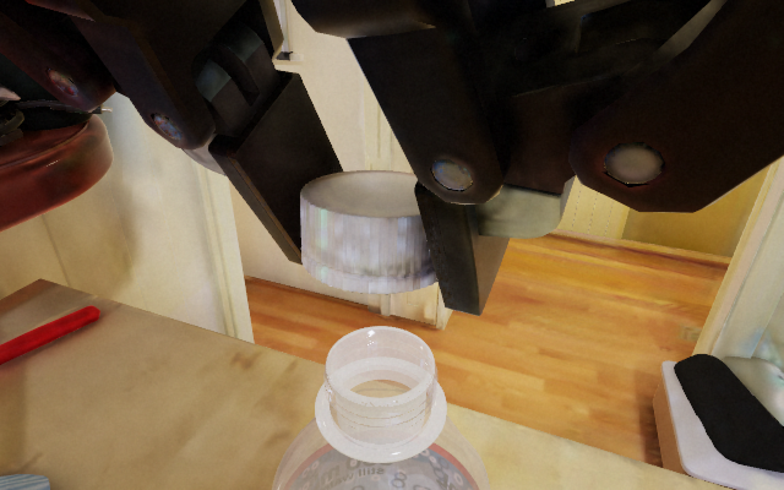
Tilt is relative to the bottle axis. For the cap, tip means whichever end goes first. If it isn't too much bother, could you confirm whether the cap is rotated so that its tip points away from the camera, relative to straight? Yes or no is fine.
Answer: No
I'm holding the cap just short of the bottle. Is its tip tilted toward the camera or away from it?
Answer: Toward the camera.
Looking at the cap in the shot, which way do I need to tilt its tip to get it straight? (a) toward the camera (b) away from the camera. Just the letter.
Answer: b
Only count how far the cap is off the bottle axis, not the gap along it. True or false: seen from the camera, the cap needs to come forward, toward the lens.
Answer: True
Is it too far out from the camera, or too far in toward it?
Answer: Too far out from the camera, 0.9 mm.
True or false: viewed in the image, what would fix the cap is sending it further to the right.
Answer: True
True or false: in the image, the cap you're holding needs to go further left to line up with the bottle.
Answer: False
